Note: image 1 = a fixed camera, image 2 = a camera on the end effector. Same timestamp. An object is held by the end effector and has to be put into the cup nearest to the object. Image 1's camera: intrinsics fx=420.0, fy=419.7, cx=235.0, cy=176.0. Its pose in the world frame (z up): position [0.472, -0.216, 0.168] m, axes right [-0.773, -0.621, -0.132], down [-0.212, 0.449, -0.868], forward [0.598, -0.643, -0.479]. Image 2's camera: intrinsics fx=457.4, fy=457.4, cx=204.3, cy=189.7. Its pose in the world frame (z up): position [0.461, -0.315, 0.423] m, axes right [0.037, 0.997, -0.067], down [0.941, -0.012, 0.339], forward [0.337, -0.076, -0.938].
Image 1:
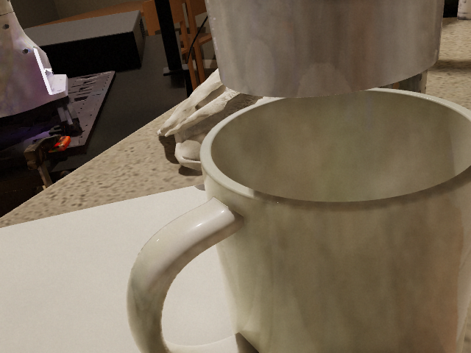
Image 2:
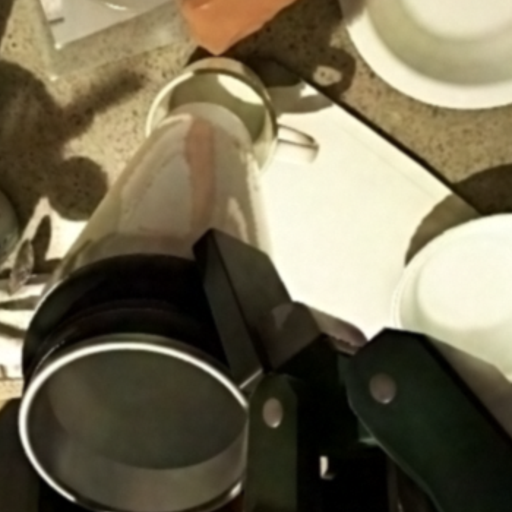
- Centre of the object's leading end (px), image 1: (323, 61)
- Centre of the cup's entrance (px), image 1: (336, 131)
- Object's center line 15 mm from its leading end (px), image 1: (320, 13)
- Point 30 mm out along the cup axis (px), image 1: (334, 40)
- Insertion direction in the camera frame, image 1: [0.13, 0.87, 0.48]
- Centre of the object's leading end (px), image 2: (201, 154)
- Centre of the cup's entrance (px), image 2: (211, 136)
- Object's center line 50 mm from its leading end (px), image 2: (195, 179)
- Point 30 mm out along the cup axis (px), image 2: (208, 146)
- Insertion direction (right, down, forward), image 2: [0.07, -0.34, 0.94]
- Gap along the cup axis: 21.7 mm
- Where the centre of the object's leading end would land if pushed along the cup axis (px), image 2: (203, 146)
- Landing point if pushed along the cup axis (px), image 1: (325, 122)
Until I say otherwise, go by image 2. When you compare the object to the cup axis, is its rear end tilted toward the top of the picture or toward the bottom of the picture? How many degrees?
Down, 1 degree
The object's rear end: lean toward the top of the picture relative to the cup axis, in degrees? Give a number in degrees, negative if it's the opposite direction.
-1
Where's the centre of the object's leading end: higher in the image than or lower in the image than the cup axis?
Lower
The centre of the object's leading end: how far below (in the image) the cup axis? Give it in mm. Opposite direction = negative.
7.4
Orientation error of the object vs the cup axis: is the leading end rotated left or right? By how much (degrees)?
Left, 1 degree
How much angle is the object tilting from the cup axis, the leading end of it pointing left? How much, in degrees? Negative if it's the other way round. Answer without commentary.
1
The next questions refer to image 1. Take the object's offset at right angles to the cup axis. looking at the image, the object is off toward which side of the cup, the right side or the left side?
the left side
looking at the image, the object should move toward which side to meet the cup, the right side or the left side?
the right side
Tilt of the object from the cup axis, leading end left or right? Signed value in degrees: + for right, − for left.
1
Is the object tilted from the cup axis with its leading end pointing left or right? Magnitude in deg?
Right, 1 degree
